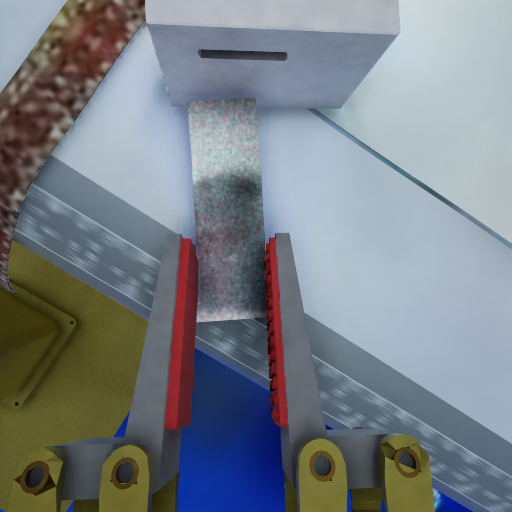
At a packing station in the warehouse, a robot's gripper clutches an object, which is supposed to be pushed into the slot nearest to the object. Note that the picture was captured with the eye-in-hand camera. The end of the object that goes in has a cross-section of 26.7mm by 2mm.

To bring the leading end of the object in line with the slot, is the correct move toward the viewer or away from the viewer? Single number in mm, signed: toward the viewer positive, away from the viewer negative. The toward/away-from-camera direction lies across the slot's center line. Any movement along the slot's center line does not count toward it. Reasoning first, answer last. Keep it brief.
Leading end at (221, 99), slot at (243, 55)
Gap along the axis ≈ 2.9 mm
Pushed straight in, it lands at (220, 92)
Its miss has a component of 36.4 px away from the viewer
Scale that way ≈ 1.73 px/mm
Offset = 36.4 / 1.73 = 21.0 mm
So: 21.0
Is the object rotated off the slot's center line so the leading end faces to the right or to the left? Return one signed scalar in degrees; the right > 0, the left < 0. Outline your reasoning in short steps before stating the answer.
Leading end at (221, 99)
50 mm back along its center line: (227, 228)
If it were straight, that would be at (227, 228)
The difference has a component of 0.3 px to the left
At about 2.62 px/mm, that's 0.3 / 2.62 = 0.1 mm
Its tail end leans asin(0.1 / 50) = 0° that way
So: 0
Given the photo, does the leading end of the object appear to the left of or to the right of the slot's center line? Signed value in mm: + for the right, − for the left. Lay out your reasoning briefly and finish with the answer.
Leading end at (221, 99), slot at (243, 55)
Gap along the axis ≈ 2.9 mm
Pushed straight in, it lands at (220, 92)
Its miss has a component of 24.1 px to the left
Scale that way ≈ 2.84 px/mm
Offset = 24.1 / 2.84 = 8.5 mm
So: -8.5
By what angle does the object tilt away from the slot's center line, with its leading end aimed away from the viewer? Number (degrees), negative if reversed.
0
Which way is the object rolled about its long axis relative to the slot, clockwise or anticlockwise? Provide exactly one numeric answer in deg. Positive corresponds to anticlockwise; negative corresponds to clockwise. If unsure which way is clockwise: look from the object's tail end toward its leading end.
6
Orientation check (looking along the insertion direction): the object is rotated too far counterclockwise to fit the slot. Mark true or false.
True
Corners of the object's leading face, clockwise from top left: (188, 99), (254, 97), (254, 99), (188, 101)
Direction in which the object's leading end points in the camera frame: [-0.05, -1.00, 0.02]
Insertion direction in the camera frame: [-0.05, -1.00, 0.02]
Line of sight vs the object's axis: 62 degrees
